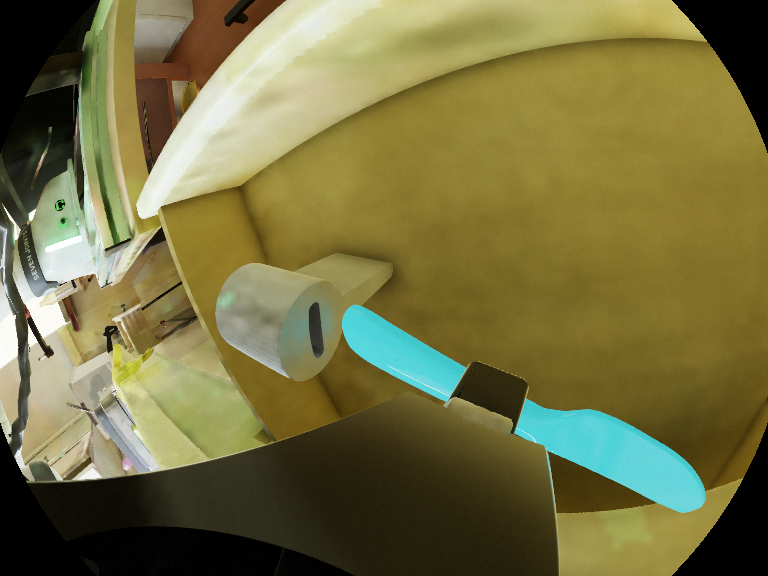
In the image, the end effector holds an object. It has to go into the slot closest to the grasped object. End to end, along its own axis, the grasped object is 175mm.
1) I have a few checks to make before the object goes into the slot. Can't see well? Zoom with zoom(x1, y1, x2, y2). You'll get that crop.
zoom(260, 200, 530, 470)
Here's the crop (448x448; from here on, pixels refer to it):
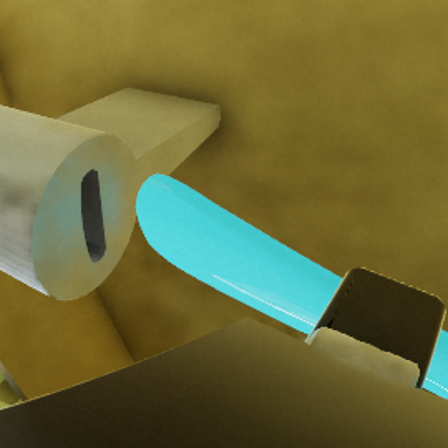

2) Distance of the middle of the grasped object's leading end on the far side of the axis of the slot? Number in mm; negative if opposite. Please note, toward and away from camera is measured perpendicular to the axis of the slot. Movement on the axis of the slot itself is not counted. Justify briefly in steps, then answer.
Leading end at (141, 204), slot at (92, 219)
Gap along the axis ≈ 5.7 mm
Pushed straight in, it lands at (125, 199)
Its miss has a component of 23.8 px to the far side
Scale that way ≈ 1.92 px/mm
Offset = 23.8 / 1.92 = 12.4 mm
Final answer: 12.4

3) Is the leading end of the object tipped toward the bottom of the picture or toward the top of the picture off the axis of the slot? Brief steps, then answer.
Leading end at (141, 204)
50 mm back along its center line: (288, 290)
If it were straight, that would be at (313, 256)
The difference has a component of 38.9 px toward the bottom of the picture
At about 4.21 px/mm, that's 38.9 / 4.21 = 9.2 mm
Its back end leans asin(9.2 / 50) = 11° that way, so its leading end points toward the top of the picture
Final answer: Up

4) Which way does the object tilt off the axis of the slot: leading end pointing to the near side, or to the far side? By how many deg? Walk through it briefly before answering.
If it were straight, the object would be seen about 61° from end-on
It's seen about 50° from end-on
Its back end leans 61 - 50 = 11° to the near side, so its leading end points to the far side
Final answer: Far side, 11°
